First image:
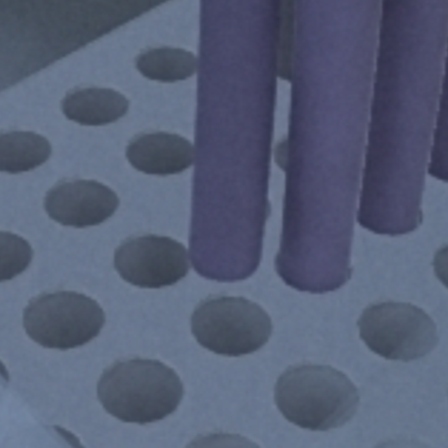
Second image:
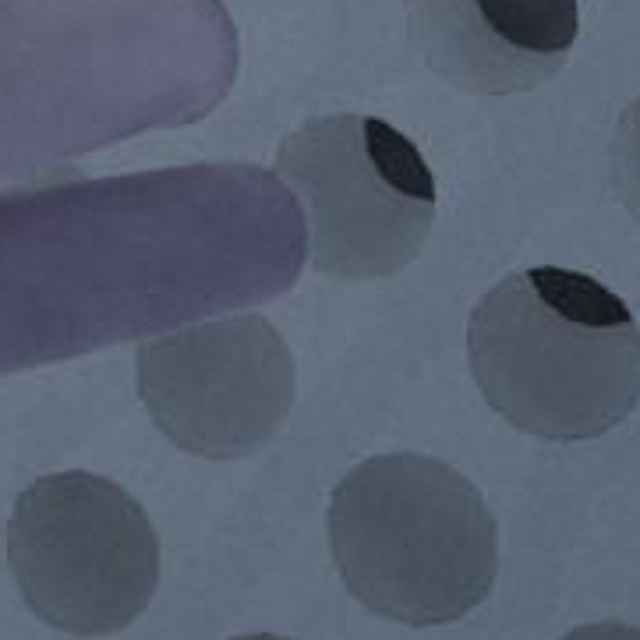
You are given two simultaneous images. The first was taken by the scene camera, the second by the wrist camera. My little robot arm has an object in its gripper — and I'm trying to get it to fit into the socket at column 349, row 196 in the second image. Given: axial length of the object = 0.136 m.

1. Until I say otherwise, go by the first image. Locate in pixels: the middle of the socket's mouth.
[231, 322]

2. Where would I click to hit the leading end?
[223, 266]

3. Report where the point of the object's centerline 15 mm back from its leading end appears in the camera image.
[232, 149]

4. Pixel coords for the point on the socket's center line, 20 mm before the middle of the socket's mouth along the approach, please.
[237, 194]

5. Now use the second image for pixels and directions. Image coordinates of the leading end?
[248, 231]

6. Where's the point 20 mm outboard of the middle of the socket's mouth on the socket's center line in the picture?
[296, 236]

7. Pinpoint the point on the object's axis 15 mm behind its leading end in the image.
[128, 256]

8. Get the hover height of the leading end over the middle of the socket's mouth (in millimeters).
3

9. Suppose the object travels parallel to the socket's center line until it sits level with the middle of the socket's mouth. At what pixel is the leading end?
[258, 225]

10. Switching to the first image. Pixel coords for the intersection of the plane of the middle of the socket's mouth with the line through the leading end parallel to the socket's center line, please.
[222, 286]

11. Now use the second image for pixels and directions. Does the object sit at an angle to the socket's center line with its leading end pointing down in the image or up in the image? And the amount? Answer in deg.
0°

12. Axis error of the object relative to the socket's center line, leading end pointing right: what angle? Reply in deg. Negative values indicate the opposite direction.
+15

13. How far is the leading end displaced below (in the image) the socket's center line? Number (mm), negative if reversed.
+2

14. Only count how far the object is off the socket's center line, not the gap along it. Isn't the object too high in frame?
No

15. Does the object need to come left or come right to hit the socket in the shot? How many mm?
Right, 5 mm

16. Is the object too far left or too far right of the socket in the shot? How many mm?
Left, 5 mm
